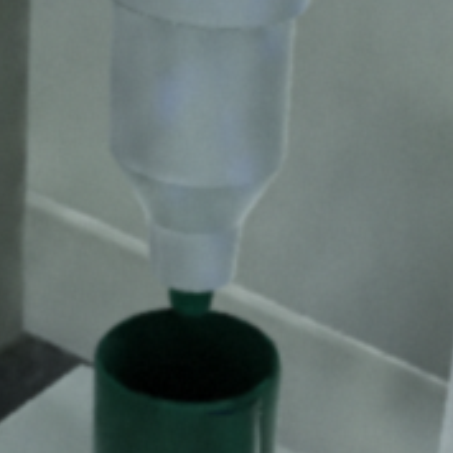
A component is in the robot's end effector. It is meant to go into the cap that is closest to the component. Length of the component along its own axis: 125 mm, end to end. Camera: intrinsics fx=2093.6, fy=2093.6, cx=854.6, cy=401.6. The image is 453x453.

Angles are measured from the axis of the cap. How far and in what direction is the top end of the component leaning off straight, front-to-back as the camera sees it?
4.1° away from the camera
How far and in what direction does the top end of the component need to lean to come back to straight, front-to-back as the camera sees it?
4.1° toward the camera
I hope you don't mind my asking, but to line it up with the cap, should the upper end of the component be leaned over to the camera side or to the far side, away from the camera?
Camera side
